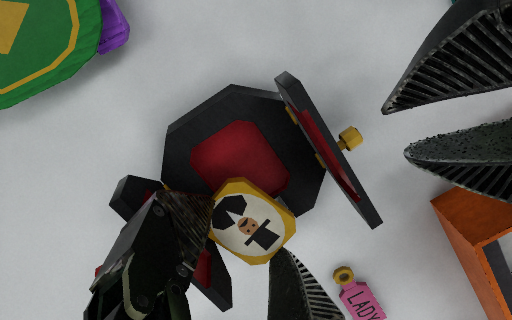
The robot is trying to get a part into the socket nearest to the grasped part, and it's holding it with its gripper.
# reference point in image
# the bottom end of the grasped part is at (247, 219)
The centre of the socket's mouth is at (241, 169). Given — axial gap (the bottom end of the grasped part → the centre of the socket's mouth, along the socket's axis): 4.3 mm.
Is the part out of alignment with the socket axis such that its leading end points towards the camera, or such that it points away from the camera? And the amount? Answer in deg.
7.7° away
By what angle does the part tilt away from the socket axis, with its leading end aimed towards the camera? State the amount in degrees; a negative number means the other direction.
-7.7
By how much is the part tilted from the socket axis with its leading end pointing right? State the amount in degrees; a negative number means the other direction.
+1.9
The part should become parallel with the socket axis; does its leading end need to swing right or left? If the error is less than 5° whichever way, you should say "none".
none
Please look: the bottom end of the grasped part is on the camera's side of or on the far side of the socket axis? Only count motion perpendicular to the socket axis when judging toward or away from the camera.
Far side
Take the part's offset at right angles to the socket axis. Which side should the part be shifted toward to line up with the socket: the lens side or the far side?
the lens side
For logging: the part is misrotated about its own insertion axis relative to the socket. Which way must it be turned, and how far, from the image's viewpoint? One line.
clockwise 17.0 degrees
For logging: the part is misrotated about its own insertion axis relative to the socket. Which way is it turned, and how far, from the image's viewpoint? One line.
counterclockwise 17.0 degrees
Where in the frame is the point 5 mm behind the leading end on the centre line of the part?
(247, 223)
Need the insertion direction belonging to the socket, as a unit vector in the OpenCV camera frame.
[-0.12, -0.46, 0.88]
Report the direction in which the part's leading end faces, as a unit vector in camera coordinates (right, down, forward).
[-0.07, -0.34, 0.94]
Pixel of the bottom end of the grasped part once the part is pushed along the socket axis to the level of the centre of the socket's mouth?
(246, 214)
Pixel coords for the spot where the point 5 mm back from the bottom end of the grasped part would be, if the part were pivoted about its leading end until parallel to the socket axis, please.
(247, 224)
